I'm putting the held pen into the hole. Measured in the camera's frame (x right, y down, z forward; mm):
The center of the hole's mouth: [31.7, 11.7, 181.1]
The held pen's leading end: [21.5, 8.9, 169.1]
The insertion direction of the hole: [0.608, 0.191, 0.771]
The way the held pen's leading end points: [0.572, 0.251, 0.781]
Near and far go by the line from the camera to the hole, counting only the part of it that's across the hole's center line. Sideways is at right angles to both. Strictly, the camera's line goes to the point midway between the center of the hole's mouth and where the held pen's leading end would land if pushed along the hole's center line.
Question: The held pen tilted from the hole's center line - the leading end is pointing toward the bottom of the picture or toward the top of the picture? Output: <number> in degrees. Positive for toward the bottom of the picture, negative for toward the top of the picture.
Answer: 3.9
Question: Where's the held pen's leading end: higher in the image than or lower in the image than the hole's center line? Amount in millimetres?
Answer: lower, 0.4 mm
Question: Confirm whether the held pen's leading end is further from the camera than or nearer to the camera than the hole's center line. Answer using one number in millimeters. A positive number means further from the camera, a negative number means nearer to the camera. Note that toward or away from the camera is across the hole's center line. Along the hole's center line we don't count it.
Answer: 0.5
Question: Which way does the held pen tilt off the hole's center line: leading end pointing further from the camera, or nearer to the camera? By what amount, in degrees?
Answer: further, 1.2 degrees
